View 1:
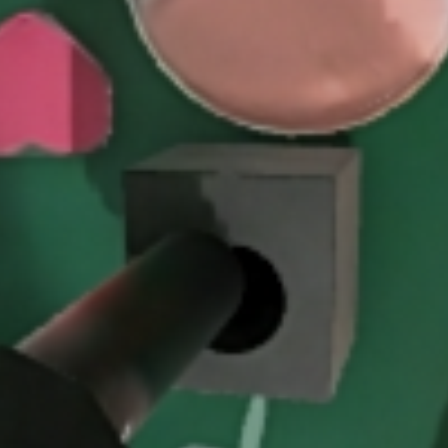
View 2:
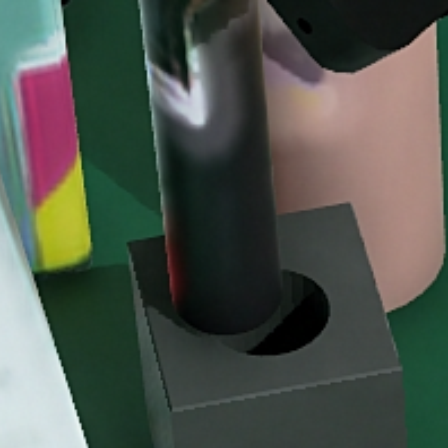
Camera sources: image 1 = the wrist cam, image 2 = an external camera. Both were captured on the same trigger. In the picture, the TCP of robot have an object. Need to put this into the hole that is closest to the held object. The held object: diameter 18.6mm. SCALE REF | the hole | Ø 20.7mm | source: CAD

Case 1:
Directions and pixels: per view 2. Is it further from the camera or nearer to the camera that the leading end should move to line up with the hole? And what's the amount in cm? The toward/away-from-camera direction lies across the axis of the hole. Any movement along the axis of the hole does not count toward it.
0.30 cm nearer

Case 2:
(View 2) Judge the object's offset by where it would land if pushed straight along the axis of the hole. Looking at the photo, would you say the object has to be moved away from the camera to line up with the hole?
No

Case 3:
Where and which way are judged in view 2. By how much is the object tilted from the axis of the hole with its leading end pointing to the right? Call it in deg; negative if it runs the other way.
0.0
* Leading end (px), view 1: (195, 279)
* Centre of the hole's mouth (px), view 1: (229, 299)
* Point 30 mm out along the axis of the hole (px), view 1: (190, 344)
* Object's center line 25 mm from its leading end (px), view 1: (159, 313)
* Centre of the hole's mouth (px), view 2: (268, 312)
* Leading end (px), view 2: (228, 298)
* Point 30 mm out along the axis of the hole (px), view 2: (256, 182)
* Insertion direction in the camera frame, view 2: [0.02, 0.69, 0.72]
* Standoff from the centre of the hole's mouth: 0.11 cm
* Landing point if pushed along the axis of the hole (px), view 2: (228, 303)
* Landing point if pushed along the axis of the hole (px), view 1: (197, 277)
